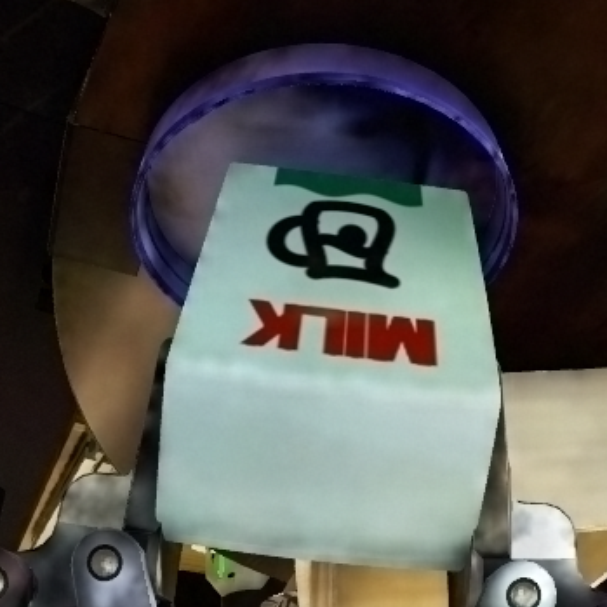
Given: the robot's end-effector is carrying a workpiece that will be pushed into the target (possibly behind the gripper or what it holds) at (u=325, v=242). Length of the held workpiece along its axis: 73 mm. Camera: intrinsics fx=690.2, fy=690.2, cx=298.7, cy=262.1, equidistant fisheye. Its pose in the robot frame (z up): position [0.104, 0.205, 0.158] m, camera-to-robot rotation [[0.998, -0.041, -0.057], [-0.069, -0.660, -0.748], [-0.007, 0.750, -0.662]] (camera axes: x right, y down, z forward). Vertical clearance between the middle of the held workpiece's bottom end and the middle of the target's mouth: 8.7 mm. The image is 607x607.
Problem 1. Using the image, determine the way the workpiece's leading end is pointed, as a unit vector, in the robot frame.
[0.06, -0.14, -0.99]
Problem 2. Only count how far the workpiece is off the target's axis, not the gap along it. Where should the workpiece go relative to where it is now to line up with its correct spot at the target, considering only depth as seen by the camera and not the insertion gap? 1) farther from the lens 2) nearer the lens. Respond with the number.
1
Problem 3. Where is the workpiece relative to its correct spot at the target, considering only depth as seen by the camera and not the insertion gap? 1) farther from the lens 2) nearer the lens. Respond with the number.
2
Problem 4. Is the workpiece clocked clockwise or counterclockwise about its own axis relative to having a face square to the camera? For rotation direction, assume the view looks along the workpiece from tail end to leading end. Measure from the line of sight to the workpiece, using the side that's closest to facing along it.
Clockwise
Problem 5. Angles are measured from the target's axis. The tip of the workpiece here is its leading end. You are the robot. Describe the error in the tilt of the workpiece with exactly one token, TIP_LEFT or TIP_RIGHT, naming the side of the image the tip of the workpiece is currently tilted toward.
TIP_RIGHT
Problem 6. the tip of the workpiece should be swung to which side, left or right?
left
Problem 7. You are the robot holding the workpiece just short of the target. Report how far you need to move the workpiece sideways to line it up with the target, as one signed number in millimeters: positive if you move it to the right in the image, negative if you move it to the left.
-3.0 mm
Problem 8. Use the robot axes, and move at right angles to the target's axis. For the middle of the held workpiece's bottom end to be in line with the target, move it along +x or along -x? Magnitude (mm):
-x, 3.1 mm
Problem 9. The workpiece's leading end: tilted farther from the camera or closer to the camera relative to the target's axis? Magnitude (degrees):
Farther, 8°
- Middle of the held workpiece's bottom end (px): (338, 263)
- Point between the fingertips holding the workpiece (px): (331, 357)
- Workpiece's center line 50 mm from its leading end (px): (327, 445)
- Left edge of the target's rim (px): (138, 249)
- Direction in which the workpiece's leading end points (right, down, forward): [0.08, -0.65, 0.75]
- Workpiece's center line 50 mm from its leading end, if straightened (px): (345, 462)
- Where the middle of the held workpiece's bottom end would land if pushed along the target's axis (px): (337, 235)
